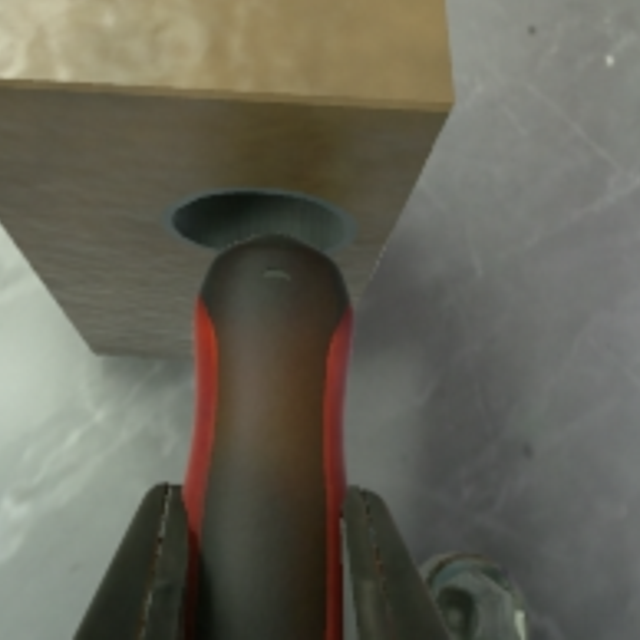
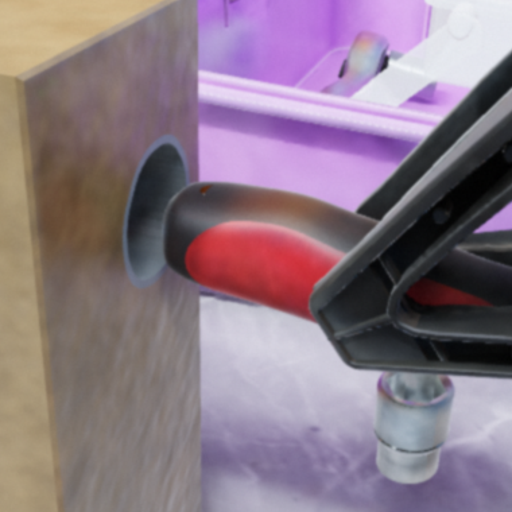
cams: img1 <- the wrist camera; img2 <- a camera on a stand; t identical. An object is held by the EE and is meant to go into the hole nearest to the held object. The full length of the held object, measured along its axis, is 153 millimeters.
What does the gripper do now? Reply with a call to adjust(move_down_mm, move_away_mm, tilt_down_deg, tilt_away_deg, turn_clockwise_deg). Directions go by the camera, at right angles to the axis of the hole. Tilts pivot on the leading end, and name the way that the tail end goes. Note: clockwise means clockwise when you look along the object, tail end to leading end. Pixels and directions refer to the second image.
adjust(-0.8, -3.2, -6, -3, 0)
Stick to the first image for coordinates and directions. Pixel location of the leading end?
(276, 240)
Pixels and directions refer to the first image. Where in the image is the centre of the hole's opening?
(259, 227)
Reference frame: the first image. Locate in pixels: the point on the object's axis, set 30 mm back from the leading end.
(264, 503)
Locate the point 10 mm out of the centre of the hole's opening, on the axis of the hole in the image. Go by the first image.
(255, 305)
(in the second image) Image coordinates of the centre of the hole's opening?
(158, 212)
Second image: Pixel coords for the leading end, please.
(170, 219)
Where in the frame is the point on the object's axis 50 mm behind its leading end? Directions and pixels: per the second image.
(450, 301)
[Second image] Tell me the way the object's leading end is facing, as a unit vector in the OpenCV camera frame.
[-0.96, -0.28, 0.04]
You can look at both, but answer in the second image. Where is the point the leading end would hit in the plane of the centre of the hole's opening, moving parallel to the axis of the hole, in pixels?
(165, 218)
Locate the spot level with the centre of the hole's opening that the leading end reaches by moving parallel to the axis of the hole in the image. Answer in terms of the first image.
(276, 234)
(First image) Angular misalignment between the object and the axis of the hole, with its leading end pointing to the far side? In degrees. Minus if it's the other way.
-6
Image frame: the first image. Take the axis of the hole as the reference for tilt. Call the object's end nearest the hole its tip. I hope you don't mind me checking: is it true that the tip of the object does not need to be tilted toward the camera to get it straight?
Yes
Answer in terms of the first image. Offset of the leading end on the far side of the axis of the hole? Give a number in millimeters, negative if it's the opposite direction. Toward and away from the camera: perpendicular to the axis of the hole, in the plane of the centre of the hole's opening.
+2.3
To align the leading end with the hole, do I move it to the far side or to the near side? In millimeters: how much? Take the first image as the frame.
near side, 2.3 mm
